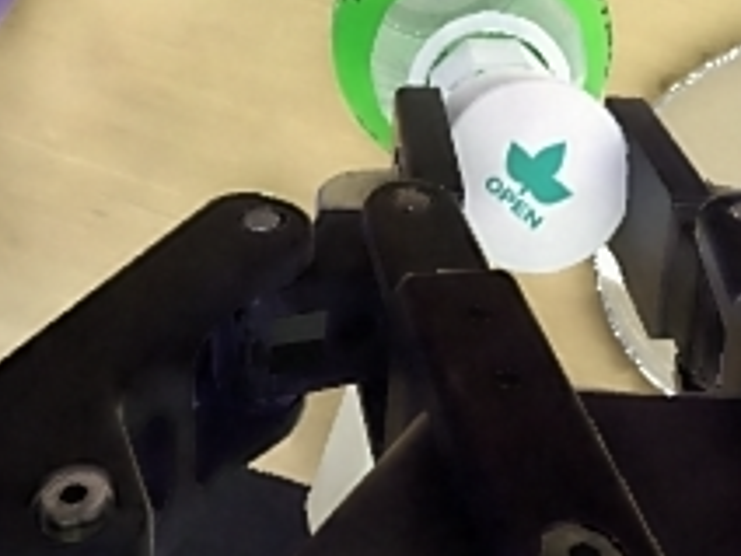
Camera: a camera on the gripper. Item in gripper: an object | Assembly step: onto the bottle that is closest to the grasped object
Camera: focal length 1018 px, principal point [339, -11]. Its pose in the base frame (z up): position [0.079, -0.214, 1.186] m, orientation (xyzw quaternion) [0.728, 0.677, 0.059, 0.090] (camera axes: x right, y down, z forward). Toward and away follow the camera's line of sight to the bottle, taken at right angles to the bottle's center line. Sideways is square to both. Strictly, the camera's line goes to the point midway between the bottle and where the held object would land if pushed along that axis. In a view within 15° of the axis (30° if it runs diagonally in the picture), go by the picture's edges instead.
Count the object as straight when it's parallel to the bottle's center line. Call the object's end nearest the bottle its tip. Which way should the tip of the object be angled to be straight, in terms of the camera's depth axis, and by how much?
Toward the camera, 12°

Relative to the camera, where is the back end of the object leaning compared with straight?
Toward the camera

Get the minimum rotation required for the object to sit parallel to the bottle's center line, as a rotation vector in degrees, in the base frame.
[3, 13, 0]

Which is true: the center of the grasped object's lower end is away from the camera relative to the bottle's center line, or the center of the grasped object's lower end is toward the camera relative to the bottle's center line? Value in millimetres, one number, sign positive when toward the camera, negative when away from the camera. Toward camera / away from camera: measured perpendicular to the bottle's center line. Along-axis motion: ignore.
-2

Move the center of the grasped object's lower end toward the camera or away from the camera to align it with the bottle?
Toward

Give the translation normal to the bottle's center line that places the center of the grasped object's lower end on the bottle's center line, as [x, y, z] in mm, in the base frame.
[-2.0, -0.8, 0.0]

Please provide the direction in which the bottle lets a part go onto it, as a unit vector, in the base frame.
[0.00, 0.00, -1.00]

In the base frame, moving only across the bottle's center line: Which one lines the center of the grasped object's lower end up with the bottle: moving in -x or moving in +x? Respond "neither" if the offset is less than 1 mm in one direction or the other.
-x

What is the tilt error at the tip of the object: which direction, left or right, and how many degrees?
Left, 7°

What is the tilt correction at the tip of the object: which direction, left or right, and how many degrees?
Right, 7°
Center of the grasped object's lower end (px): [511, 154]
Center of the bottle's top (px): [500, 126]
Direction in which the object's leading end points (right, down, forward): [0.00, 0.02, 1.00]
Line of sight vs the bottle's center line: 21°
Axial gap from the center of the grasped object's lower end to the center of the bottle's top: 9 mm
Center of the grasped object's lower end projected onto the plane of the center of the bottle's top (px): [505, 136]
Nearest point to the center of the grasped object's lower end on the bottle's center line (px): [506, 143]
